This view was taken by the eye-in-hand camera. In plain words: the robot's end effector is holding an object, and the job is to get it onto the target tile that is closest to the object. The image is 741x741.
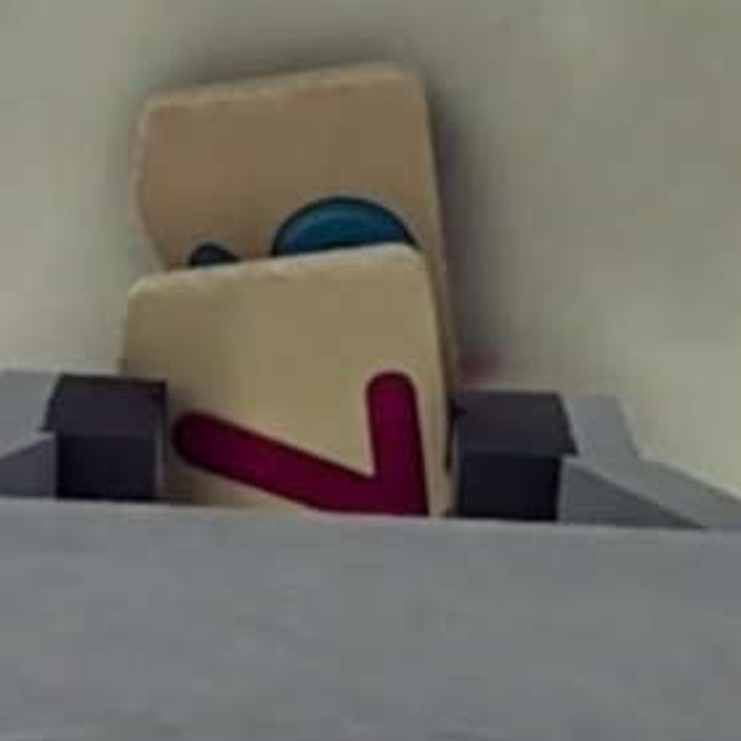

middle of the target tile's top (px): [294, 274]
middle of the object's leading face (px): [289, 454]
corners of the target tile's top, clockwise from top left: [116, 109], [423, 68], [467, 433], [175, 465]
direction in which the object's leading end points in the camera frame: [0.08, -0.20, 0.98]
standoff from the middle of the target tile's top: 15 mm
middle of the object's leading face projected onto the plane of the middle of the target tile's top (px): [293, 391]
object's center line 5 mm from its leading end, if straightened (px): [288, 477]

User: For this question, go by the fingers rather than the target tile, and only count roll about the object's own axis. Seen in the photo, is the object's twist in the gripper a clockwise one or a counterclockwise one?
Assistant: It's a counterclockwise twist.

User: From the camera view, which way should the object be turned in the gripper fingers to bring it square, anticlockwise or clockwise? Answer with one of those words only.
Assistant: clockwise

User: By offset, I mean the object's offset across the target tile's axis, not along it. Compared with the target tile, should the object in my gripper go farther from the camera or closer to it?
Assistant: It should go closer to the camera.

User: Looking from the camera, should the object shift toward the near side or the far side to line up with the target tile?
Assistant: Near side

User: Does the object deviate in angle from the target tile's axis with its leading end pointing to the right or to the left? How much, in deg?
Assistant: 1° left

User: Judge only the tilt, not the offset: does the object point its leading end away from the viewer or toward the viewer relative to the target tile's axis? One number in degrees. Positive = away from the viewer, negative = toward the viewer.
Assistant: 6

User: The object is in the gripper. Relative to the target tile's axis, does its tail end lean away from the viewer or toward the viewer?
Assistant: toward
